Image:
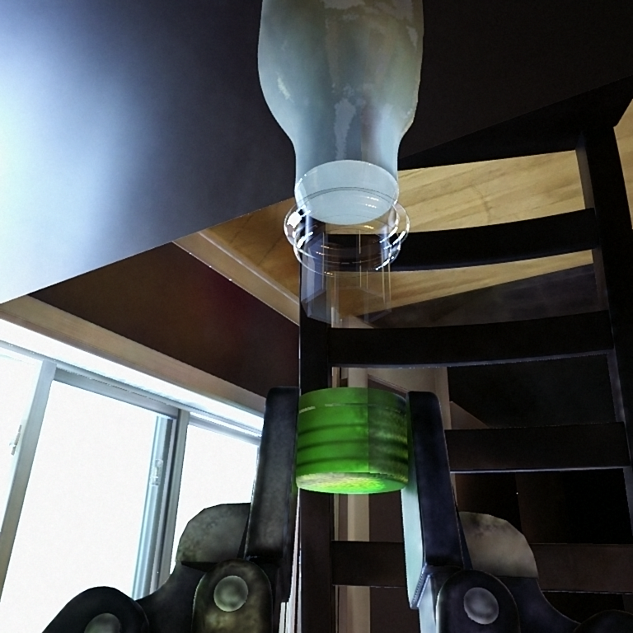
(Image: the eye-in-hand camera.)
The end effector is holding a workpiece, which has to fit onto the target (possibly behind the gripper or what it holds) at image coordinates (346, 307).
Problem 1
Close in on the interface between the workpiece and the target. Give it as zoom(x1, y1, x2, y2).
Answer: zoom(120, 220, 430, 530)
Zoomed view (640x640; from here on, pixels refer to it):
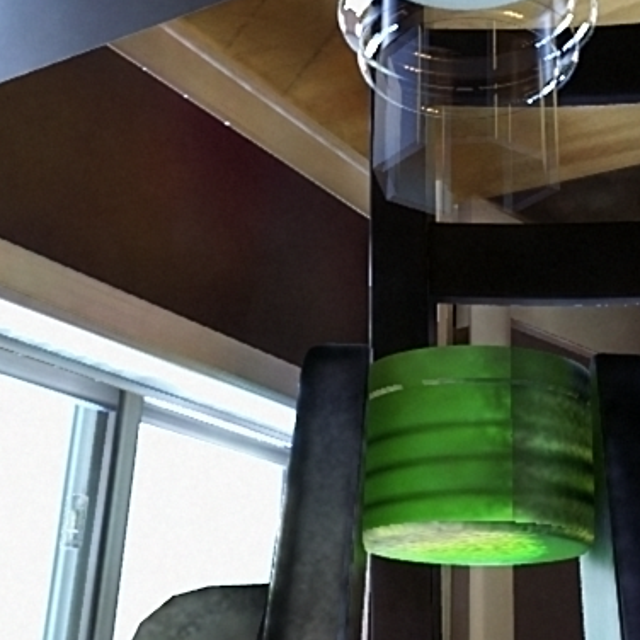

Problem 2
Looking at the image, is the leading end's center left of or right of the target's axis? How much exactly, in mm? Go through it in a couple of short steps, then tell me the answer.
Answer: Leading end at [474, 381], target at [467, 179]
Gap along the axis ≈ 19.0 mm
Pushed straight on, it lands at [473, 221]
Its miss has a component of 5.8 px right
Scale that way ≈ 9.0 px/mm
Offset = 5.8 / 9.0 = 0.6 mm
Final answer: Right, 0.6 mm

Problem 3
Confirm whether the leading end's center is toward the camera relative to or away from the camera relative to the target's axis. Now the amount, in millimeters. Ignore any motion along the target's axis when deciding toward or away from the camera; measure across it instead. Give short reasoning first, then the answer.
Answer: Leading end at [474, 381], target at [467, 179]
Gap along the axis ≈ 19.0 mm
Pushed straight on, it lands at [473, 221]
Its miss has a component of 42.0 px away from the camera
Scale that way ≈ 3.76 px/mm
Offset = 42.0 / 3.76 = 11.2 mm
Final answer: Away, 11.2 mm

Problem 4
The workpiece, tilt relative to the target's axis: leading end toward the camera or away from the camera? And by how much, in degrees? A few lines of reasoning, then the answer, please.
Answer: Leading end at [474, 381]
10 mm back along its center line: [475, 473]
If it were straight, that would be at [475, 474]
The difference has a component of 0.3 px toward the camera
At about 1.9 px/mm, that's 0.3 / 1.9 = 0.2 mm
Its rear end leans asin(0.2 / 10) = 1° that way, so its leading end points away from the camera
Final answer: Away, 1°

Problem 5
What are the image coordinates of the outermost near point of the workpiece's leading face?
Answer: [474, 343]

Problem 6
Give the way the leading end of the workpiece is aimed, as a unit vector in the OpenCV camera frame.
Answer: [0.02, -0.90, 0.43]

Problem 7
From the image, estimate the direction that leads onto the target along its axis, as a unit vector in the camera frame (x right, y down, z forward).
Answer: [0.02, -0.91, 0.42]
